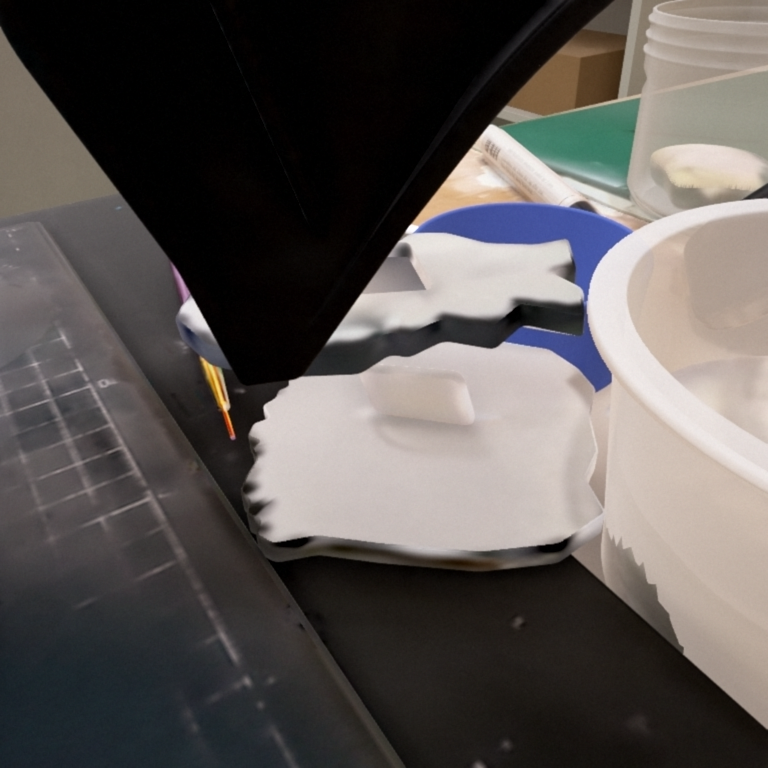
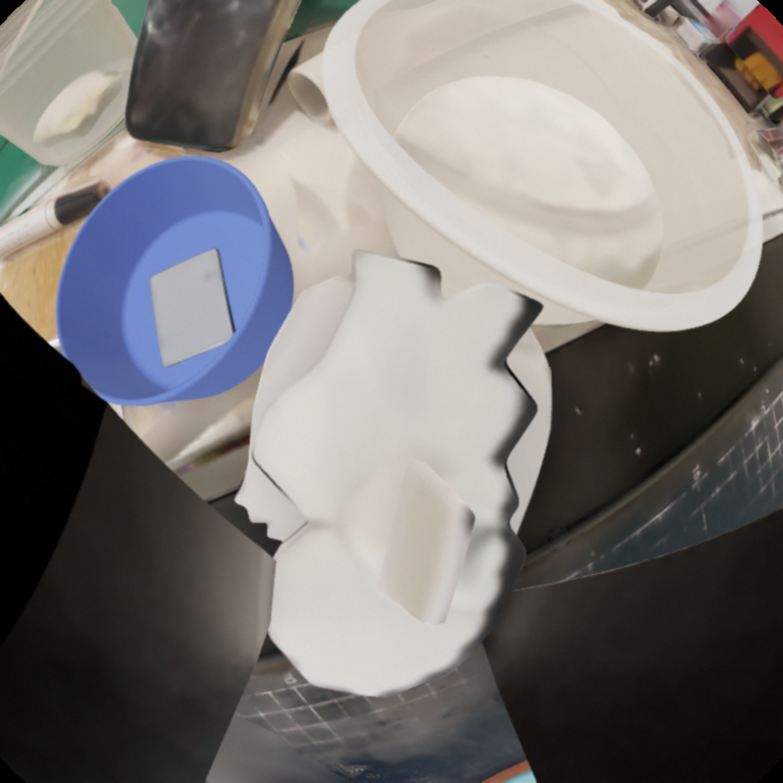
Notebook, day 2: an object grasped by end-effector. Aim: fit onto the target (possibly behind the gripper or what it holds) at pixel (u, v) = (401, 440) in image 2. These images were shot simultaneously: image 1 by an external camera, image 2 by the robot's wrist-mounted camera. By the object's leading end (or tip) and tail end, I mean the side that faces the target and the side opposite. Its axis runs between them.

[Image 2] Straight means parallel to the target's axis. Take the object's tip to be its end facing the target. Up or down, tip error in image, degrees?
Up 5°

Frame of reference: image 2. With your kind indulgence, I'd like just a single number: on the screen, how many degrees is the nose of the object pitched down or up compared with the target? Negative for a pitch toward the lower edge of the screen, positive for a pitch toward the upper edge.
+5°

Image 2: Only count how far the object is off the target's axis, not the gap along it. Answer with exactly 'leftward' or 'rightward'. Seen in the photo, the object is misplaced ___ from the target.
leftward

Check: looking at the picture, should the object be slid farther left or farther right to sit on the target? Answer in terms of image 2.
Farther right

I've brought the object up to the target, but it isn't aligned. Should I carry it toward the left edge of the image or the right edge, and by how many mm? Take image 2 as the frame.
The right edge, 2 mm

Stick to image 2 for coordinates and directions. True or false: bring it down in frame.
False

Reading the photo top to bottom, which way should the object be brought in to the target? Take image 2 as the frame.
Toward the top
